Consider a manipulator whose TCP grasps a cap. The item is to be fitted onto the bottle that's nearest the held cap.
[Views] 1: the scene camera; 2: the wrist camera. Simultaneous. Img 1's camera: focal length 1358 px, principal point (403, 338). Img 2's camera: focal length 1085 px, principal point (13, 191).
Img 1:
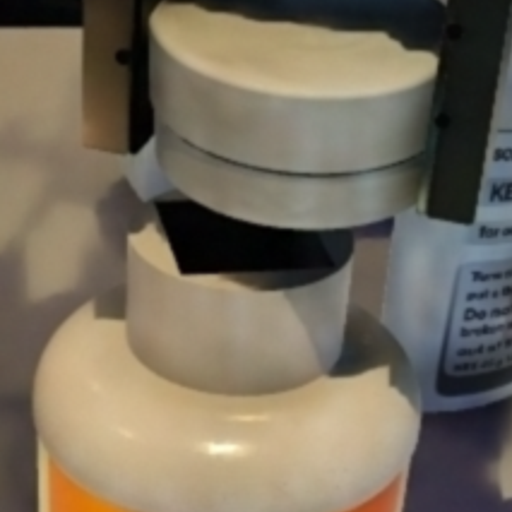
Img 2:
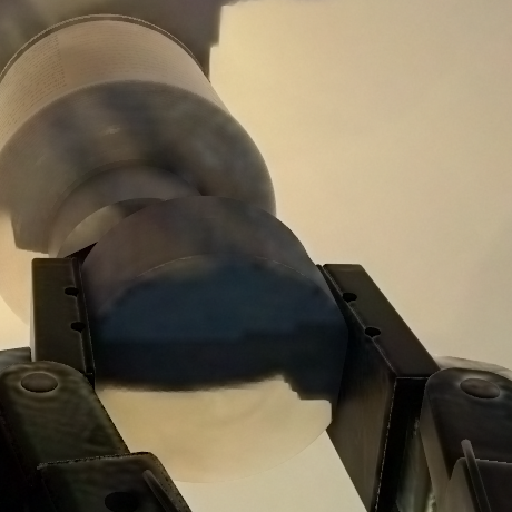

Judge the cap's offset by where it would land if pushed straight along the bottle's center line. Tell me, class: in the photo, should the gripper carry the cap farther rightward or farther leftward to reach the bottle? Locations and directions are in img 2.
It should carry it farther leftward.
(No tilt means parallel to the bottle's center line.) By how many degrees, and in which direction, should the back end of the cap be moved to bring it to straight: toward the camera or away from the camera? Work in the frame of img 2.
5°, toward the camera
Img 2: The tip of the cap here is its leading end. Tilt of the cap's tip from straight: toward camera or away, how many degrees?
Toward, 5°
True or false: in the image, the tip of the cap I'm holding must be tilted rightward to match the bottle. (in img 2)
False
